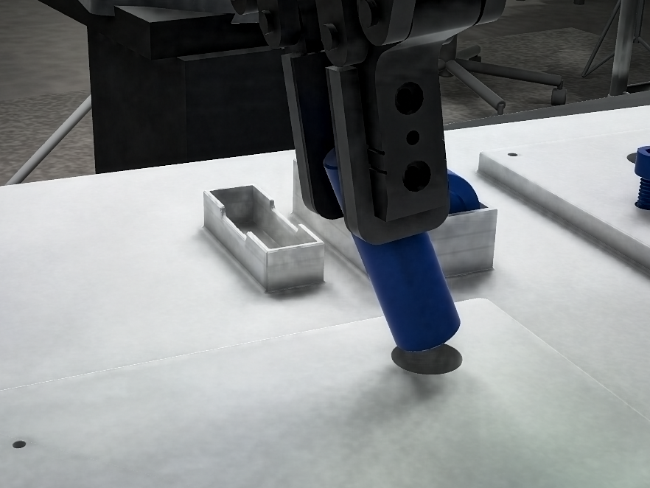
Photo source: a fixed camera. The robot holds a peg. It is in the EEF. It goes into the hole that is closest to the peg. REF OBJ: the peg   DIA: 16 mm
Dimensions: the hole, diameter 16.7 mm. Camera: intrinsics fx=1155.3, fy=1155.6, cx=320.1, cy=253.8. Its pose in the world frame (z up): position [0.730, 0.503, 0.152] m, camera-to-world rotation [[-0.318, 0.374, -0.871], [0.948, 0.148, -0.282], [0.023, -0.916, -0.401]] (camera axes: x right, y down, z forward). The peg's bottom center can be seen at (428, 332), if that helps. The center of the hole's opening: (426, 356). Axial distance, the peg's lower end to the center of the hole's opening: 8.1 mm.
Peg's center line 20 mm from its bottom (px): (400, 260)
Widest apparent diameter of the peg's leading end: 69 px
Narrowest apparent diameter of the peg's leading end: 35 px
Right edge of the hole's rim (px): (462, 359)
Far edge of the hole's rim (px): (427, 340)
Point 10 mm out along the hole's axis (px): (429, 319)
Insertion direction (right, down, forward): [-0.02, 0.92, 0.40]
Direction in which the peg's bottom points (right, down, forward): [0.35, 0.83, 0.43]
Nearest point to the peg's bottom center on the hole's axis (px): (428, 326)
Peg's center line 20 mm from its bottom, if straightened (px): (433, 253)
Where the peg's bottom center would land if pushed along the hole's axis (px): (426, 362)
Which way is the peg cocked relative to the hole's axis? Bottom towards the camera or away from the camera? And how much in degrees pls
Away, 6.1°
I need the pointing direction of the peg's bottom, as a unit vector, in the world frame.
[-0.17, 0.34, -0.93]
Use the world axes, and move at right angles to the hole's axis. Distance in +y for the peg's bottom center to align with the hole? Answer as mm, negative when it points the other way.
-0.5
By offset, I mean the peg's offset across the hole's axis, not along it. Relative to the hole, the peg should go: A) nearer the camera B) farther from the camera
B
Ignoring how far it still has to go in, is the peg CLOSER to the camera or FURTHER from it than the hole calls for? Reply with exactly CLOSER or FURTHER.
CLOSER
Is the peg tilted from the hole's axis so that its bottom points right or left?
Right
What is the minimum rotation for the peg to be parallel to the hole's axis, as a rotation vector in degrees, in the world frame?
[-20, -10, 0]
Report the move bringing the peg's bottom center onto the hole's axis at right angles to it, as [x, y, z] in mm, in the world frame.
[-3.0, -0.5, 0.0]
